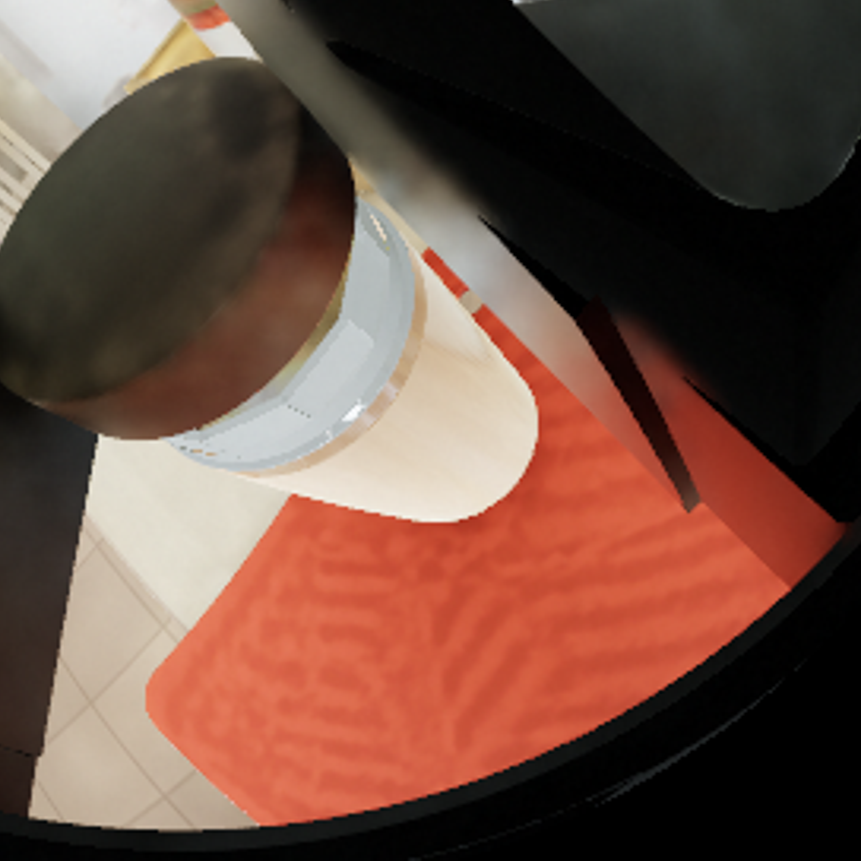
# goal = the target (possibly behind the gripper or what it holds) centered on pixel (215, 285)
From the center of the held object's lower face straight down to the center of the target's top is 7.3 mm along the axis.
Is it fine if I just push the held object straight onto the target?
Yes. It's lined up and straight, so slide it straight on.

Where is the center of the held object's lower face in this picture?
[179, 258]

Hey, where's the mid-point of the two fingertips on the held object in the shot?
[195, 233]

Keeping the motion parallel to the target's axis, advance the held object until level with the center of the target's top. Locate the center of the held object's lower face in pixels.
[214, 284]
